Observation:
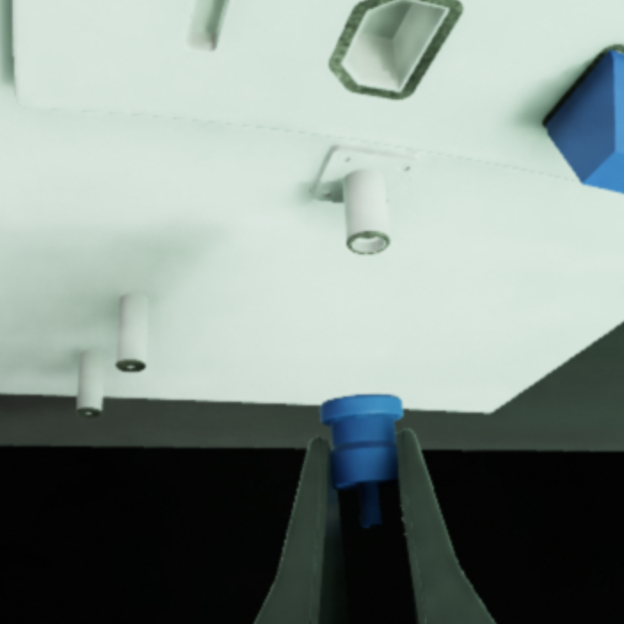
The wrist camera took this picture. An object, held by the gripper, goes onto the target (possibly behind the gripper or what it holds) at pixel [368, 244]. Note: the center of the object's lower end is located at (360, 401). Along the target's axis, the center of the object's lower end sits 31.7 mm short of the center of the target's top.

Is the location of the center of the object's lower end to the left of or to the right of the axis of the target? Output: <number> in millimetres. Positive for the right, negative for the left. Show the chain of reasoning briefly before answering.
Leading end at (360, 401), target at (368, 244)
Gap along the axis ≈ 31.7 mm
Pushed straight on, it lands at (350, 245)
Its miss has a component of 18.5 px to the left
Scale that way ≈ 5.23 px/mm
Offset = 18.5 / 5.23 = 3.5 mm
Answer: -3.5
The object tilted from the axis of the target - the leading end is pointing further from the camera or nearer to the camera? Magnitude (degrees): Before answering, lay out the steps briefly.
If it were straight, the object would be seen about 71° from end-on
It's seen about 79° from end-on
Its back end leans 79 - 71 = 8° further from the camera, so its leading end points nearer to the camera
Answer: nearer, 8°
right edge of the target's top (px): (390, 243)
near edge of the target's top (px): (367, 233)
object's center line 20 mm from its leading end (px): (370, 514)
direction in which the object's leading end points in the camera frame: [-0.09, -0.99, 0.14]
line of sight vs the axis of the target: 60°
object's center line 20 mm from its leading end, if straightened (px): (368, 513)
